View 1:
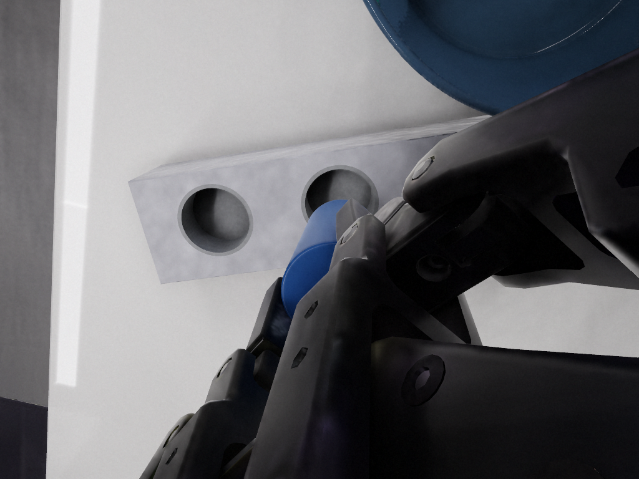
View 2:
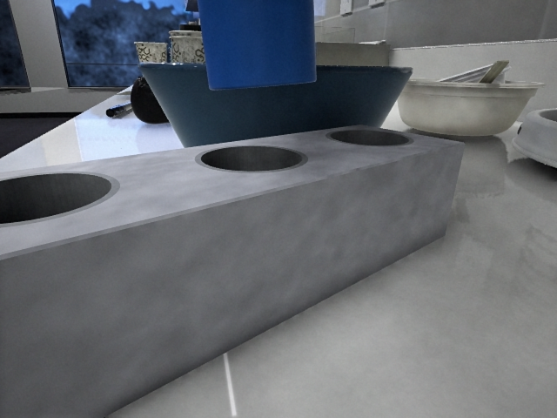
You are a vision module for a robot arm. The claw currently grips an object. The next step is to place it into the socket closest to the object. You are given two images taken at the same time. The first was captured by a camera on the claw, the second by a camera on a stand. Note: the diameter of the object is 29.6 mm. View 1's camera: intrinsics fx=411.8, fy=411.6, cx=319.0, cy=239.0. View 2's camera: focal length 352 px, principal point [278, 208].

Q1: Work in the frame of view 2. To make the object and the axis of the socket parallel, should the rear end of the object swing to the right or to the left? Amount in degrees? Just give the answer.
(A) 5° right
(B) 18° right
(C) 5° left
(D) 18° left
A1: A
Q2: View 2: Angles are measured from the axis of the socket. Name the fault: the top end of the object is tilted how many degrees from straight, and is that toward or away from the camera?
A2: 2 degrees away from the camera
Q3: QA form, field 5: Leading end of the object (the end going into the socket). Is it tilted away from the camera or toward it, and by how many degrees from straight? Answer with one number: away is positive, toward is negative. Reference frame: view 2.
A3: -2°
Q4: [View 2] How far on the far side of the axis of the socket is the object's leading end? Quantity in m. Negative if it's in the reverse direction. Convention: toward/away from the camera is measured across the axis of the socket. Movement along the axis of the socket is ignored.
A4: -0.006
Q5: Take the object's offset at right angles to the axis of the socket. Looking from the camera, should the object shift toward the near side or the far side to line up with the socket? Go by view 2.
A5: Far side
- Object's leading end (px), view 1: [341, 234]
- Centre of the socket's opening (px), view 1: [339, 203]
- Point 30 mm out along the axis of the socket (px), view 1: [341, 225]
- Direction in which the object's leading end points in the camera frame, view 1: [0.08, -0.28, 0.96]
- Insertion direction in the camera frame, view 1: [0.02, -0.36, 0.93]
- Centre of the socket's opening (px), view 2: [252, 157]
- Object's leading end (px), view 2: [263, 85]
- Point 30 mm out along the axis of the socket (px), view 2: [250, 53]
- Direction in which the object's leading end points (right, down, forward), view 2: [0.08, 0.93, 0.35]
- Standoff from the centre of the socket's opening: 0.022 m
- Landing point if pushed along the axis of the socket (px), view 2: [263, 162]
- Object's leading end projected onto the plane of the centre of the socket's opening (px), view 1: [340, 218]
